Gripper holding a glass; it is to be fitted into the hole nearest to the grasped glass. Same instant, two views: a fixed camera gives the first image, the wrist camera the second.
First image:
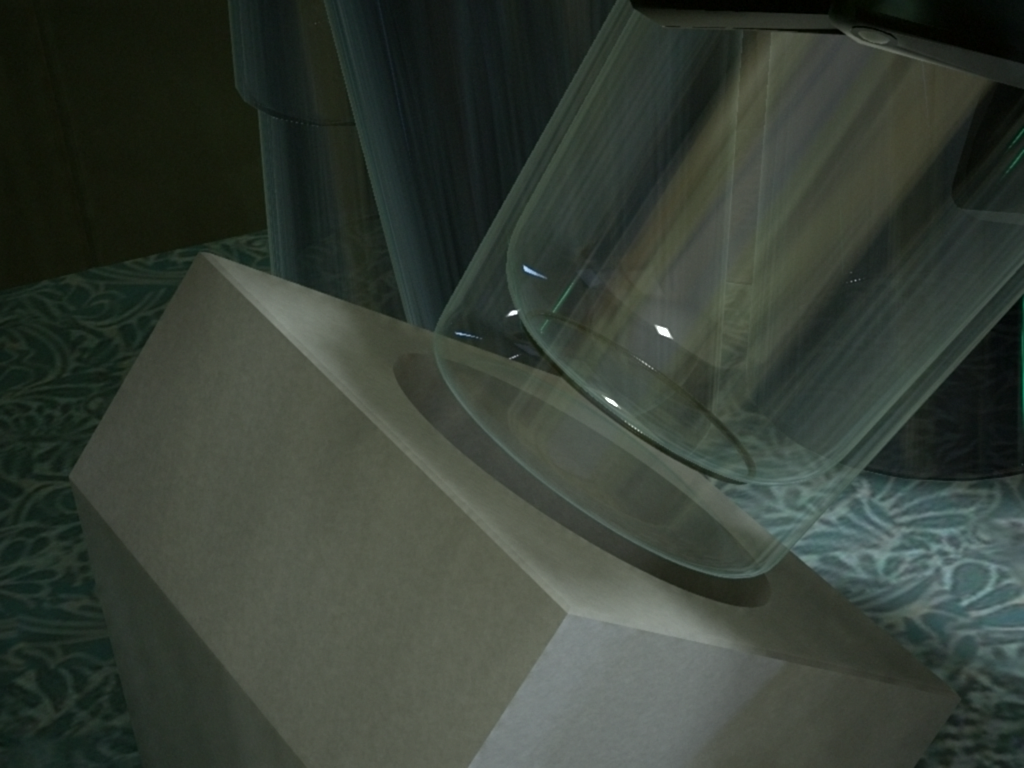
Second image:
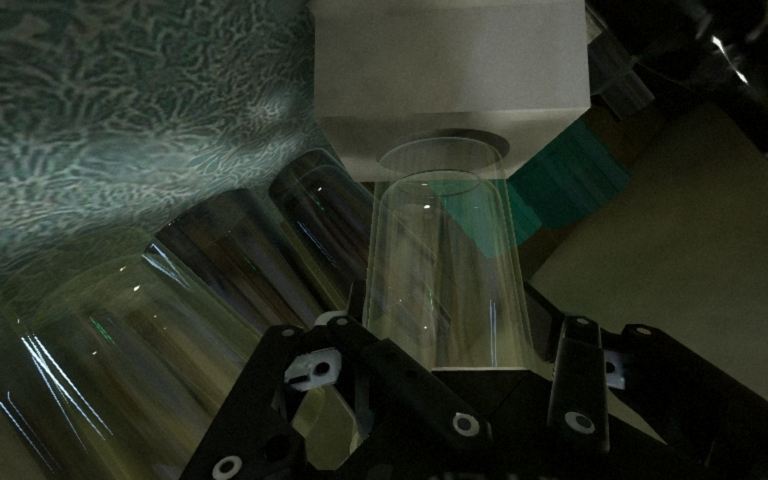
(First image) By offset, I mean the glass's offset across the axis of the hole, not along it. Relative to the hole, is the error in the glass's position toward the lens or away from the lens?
Away from the lens
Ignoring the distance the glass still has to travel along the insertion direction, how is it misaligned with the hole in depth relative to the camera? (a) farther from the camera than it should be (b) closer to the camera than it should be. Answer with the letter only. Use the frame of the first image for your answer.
a
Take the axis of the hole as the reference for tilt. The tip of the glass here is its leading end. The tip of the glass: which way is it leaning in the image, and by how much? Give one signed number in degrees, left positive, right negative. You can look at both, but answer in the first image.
2.8°
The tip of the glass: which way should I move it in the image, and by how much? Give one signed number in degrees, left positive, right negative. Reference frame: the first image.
-2.8°
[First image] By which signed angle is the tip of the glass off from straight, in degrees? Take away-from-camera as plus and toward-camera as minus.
+2.7°
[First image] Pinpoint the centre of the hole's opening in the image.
(583, 475)
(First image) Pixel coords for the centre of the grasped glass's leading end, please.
(594, 459)
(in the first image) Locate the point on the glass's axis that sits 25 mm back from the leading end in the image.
(686, 329)
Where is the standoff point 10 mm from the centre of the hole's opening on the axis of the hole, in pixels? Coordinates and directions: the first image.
(618, 421)
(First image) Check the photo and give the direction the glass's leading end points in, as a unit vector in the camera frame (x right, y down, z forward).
[-0.55, 0.80, 0.25]
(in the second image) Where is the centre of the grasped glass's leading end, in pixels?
(437, 162)
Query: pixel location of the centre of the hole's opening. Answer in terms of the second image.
(440, 156)
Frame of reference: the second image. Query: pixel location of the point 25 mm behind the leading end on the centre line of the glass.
(438, 208)
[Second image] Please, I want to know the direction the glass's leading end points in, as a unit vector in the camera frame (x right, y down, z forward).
[-0.01, -0.99, 0.15]
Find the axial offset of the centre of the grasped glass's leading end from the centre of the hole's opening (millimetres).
2.5
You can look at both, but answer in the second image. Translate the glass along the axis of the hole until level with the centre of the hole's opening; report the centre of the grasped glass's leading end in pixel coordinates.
(437, 157)
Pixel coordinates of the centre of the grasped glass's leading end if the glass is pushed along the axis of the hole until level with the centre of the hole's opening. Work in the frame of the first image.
(585, 473)
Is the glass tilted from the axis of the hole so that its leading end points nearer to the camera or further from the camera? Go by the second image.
Further
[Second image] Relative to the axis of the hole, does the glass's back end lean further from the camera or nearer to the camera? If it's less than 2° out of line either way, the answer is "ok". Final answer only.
Nearer
